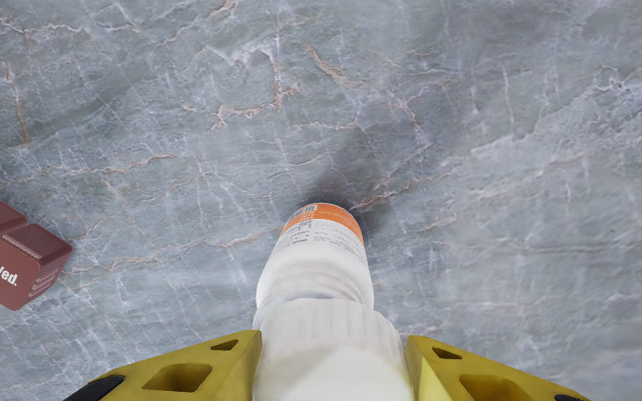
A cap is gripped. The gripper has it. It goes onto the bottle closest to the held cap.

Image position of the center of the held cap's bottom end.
(332, 356)
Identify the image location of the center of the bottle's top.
(309, 343)
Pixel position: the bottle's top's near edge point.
(312, 290)
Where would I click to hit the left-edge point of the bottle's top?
(250, 337)
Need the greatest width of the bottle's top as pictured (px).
118 px
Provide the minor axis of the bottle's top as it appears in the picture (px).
98 px
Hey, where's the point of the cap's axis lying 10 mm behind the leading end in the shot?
(332, 387)
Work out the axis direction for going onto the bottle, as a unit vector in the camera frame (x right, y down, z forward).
[0.05, -0.28, 0.96]
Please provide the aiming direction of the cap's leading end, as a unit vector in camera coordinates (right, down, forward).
[0.05, -0.35, 0.94]
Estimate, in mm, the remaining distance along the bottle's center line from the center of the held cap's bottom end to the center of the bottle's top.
2.2 mm
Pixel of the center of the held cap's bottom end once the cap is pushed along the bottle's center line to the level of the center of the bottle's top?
(333, 350)
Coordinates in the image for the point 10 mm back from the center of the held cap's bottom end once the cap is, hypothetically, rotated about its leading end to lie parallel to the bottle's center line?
(332, 385)
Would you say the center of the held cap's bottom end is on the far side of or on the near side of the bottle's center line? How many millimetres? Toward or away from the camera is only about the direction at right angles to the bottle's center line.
far side, 1.9 mm
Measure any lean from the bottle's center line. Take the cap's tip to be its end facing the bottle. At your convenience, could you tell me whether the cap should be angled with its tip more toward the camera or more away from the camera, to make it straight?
Away
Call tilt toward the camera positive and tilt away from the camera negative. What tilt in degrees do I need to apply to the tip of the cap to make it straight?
-4.4°
